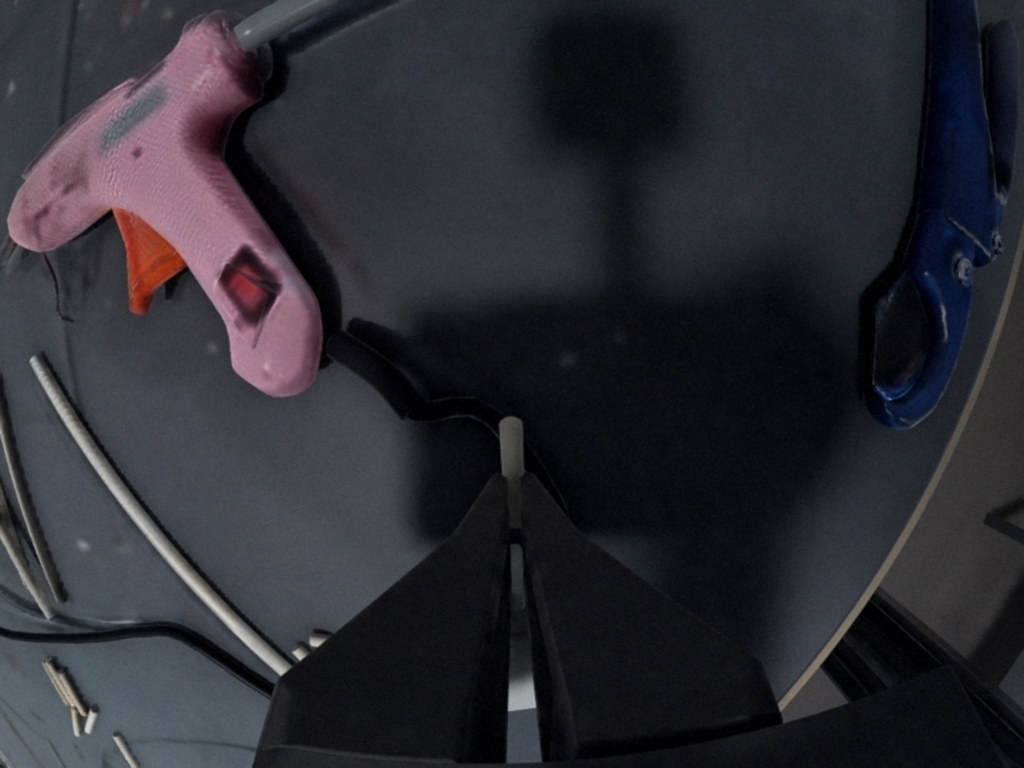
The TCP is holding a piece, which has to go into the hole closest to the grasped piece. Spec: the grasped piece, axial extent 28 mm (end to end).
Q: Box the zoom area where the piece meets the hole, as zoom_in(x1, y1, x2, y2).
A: zoom_in(390, 380, 680, 670)
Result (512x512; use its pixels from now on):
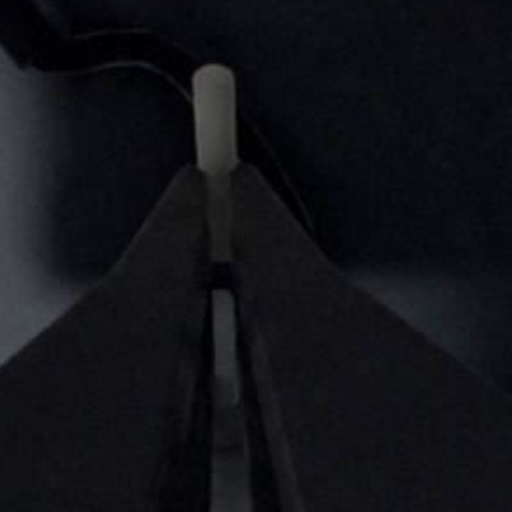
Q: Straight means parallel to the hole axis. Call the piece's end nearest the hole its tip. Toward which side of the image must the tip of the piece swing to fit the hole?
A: Left
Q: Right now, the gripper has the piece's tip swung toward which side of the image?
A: Right
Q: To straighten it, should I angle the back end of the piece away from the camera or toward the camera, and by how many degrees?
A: Away from the camera, 20 degrees
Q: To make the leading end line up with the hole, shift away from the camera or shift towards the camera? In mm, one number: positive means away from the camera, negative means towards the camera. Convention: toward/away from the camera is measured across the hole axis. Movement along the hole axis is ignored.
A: -3.6
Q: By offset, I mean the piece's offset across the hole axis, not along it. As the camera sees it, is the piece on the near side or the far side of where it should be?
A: the far side
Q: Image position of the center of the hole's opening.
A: (206, 391)
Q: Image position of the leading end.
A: (221, 253)
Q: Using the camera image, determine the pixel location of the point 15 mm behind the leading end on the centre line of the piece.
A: (217, 163)
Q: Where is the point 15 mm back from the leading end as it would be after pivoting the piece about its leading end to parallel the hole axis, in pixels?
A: (233, 145)
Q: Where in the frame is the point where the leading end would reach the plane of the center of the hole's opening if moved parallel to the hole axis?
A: (206, 377)
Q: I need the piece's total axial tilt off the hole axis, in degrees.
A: 21
